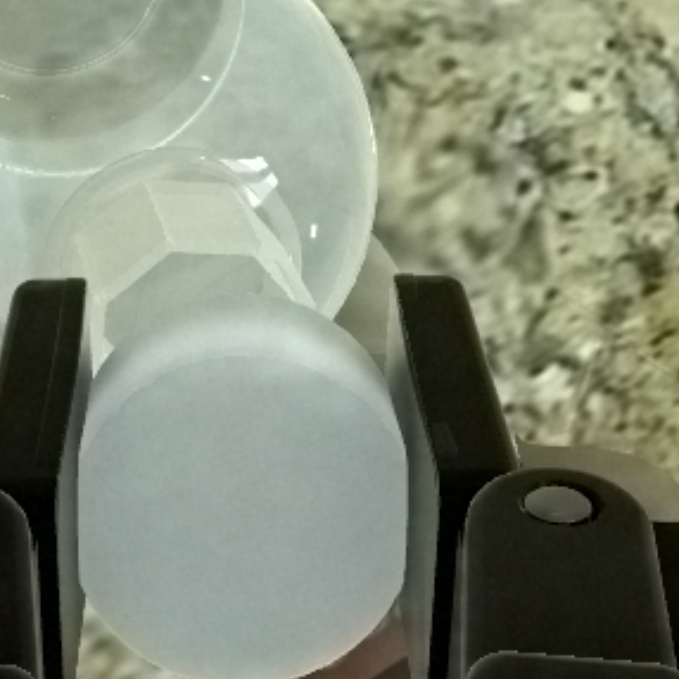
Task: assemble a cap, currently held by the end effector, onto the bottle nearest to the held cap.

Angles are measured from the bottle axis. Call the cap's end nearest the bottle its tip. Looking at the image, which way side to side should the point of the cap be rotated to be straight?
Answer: Left

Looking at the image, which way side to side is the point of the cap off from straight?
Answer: Right

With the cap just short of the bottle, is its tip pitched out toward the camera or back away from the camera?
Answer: Back away from the camera

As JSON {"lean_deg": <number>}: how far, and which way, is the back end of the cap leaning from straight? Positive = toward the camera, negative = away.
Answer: {"lean_deg": 13.1}

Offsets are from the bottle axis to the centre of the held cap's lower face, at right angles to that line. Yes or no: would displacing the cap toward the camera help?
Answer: Yes

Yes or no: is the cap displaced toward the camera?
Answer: No
